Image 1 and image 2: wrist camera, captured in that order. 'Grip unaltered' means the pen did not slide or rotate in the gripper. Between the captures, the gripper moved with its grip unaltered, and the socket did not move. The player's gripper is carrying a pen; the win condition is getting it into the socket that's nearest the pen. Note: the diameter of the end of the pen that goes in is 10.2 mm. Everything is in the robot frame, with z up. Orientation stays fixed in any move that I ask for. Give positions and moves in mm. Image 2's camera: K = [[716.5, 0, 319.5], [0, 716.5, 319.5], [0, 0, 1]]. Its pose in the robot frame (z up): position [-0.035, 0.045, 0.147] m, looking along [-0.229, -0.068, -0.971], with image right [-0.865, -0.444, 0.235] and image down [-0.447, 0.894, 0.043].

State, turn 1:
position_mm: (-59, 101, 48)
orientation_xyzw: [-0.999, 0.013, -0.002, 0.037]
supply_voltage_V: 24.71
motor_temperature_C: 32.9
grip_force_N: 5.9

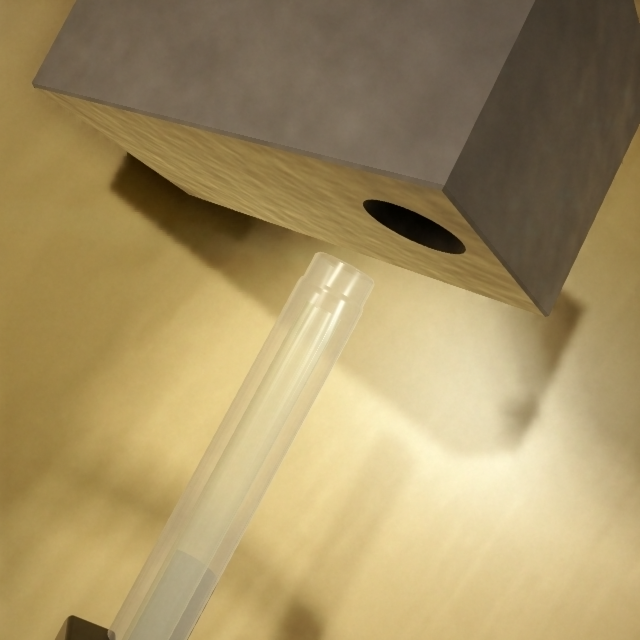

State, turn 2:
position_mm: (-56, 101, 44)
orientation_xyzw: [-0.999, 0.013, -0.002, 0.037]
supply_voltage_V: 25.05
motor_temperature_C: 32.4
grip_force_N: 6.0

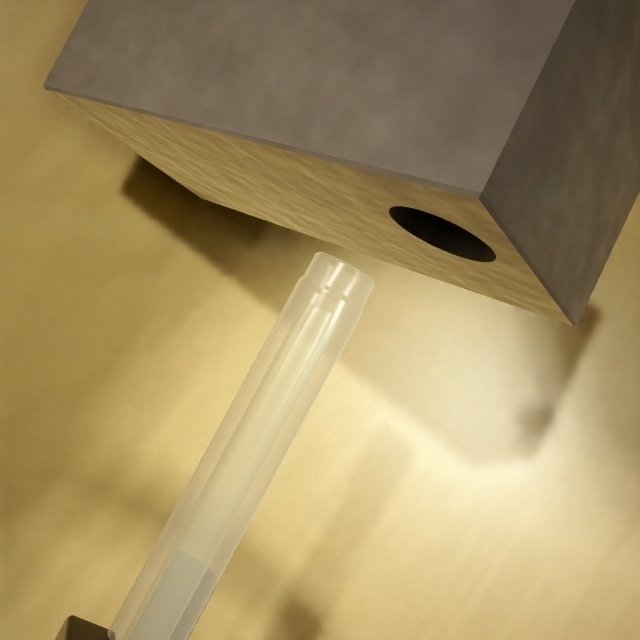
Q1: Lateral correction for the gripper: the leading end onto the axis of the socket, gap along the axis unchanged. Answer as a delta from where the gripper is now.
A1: (-9, 0, 5)

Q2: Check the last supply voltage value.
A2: 25.05 V

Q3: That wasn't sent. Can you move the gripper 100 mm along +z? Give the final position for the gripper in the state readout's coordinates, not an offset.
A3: (-56, 101, 144)
